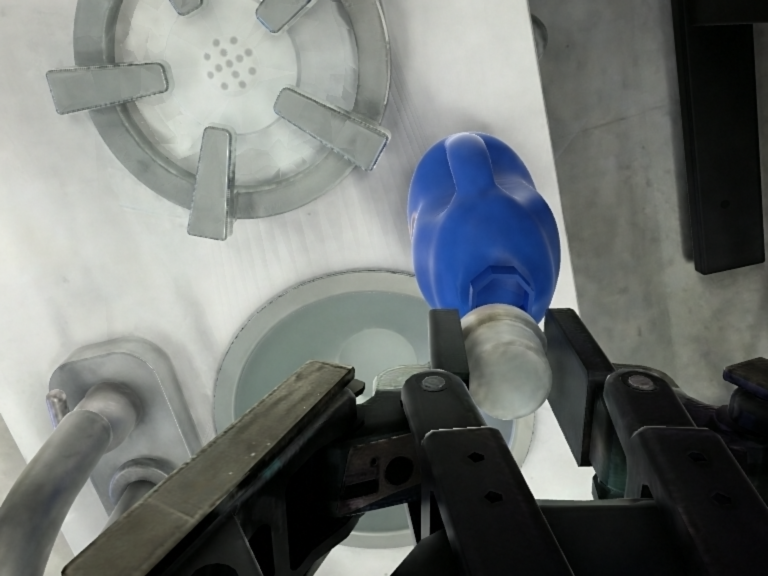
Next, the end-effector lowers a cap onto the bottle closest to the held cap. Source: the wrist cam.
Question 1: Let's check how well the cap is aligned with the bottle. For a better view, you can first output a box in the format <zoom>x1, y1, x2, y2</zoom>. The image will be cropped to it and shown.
<zoom>370, 260, 560, 450</zoom>
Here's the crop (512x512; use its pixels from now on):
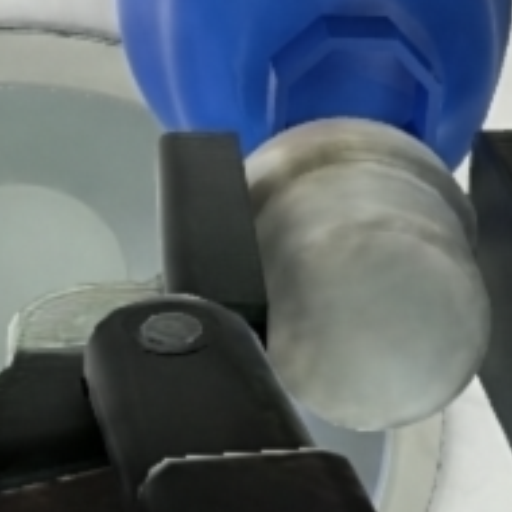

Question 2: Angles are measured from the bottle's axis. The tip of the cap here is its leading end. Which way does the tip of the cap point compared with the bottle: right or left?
Left

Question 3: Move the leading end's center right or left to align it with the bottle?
Right

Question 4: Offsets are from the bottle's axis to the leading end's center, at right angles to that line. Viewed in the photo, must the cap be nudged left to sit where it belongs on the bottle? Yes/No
No

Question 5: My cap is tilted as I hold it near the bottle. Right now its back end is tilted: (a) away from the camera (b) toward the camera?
b

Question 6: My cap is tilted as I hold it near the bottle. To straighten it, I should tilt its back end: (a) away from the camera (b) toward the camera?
a

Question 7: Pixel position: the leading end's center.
(338, 239)

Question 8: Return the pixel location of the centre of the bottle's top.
(357, 116)

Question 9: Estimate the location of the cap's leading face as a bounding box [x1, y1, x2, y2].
[210, 115, 468, 359]

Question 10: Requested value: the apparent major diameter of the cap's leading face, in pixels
259 px

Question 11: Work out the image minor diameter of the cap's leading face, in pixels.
241 px

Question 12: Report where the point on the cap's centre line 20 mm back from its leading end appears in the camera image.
(371, 313)

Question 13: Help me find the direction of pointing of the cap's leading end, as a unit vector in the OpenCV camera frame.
[0.02, -0.23, 0.97]

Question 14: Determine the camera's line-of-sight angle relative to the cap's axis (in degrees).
20.1 degrees

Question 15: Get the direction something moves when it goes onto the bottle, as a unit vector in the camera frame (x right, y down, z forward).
[0.03, -0.36, 0.93]

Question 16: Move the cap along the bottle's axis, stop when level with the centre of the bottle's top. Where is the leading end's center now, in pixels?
(304, 117)

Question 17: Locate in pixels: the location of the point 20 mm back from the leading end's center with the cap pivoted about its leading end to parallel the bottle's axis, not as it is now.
(367, 341)
